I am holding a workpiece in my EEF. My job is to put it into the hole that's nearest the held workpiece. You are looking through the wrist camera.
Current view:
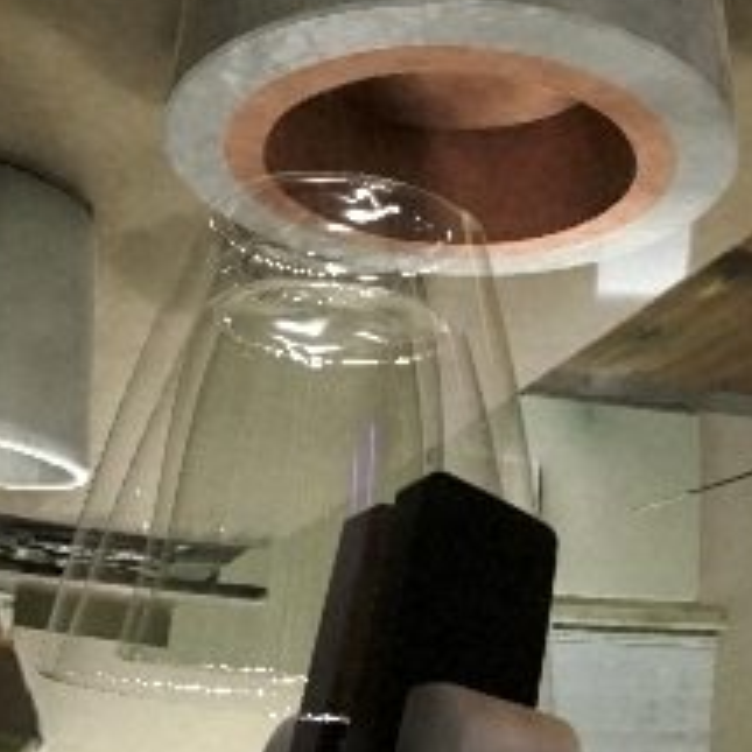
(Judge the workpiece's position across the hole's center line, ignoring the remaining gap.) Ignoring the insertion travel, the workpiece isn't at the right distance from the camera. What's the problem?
It's too far from the camera.

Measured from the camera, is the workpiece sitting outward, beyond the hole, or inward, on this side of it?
Outward

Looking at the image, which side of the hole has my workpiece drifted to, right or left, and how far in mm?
Left, 16.9 mm
